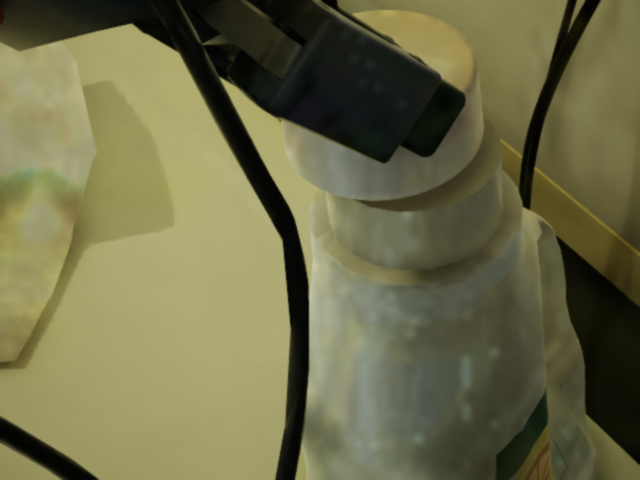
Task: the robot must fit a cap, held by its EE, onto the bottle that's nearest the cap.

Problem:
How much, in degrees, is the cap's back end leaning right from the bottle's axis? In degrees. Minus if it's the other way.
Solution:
-1
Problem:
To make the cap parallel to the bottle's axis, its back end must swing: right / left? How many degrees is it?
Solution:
Right, 1°
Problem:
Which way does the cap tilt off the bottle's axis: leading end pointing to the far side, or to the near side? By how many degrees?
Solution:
0°
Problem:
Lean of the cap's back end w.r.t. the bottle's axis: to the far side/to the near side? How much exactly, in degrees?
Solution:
0°
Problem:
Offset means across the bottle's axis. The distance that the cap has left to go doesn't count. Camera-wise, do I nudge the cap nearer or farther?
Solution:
nearer
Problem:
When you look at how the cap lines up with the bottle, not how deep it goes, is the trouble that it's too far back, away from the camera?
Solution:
Yes
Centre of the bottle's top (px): [411, 151]
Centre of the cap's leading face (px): [383, 135]
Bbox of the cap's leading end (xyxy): [285, 74, 483, 203]
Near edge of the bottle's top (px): [415, 211]
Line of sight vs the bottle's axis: 50°
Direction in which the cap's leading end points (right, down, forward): [0.11, 0.72, 0.68]
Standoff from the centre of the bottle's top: 0.0033 m
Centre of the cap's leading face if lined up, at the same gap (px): [410, 142]
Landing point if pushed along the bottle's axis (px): [384, 144]
